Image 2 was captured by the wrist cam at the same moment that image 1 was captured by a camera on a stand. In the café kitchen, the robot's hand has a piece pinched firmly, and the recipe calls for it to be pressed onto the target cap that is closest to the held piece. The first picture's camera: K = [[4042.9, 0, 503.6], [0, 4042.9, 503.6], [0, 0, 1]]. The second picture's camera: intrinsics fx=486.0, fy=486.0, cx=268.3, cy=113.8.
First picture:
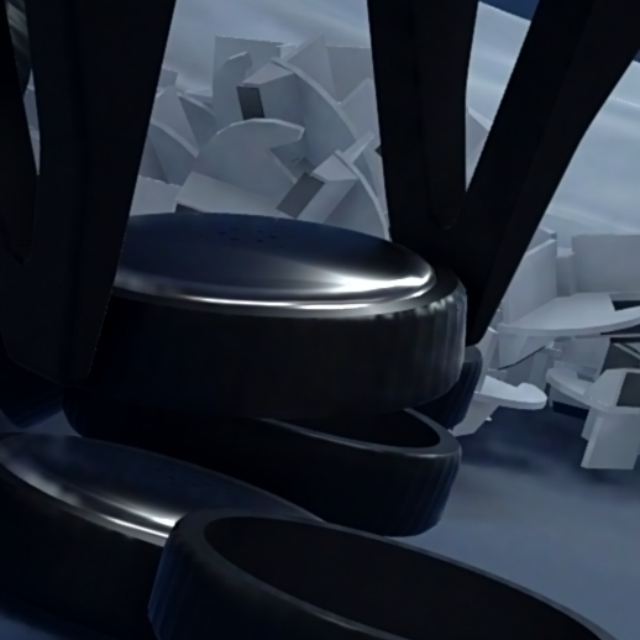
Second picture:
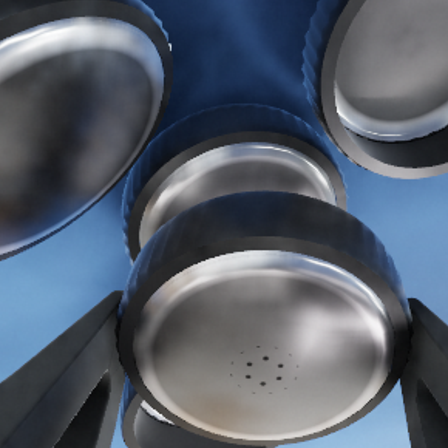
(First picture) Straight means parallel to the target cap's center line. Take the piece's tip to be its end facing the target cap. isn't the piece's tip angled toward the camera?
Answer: no

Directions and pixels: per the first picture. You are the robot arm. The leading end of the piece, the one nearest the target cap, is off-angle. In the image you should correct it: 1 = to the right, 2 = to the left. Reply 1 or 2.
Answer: 2

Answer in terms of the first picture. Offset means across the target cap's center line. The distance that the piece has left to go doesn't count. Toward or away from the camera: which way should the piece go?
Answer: Away from the camera

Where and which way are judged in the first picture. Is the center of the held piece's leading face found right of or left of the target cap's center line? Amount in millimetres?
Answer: Right, 2.3 mm

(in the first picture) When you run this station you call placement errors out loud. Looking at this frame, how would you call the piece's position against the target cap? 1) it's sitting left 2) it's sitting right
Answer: 2
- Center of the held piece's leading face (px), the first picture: (238, 359)
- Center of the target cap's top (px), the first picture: (183, 476)
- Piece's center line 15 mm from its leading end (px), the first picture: (246, 245)
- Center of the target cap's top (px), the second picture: (245, 238)
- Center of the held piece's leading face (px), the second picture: (264, 302)
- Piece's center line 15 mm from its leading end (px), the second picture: (264, 364)
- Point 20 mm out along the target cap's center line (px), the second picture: (265, 303)
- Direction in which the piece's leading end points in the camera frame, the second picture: [-0.01, -0.40, 0.92]
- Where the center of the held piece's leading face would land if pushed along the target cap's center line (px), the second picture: (247, 247)
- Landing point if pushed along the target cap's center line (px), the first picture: (199, 485)

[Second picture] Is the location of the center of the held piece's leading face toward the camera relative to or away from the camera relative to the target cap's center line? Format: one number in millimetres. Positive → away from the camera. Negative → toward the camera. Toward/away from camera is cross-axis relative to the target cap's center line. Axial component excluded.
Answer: 3.2

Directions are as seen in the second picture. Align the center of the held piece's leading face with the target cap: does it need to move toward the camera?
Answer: Yes
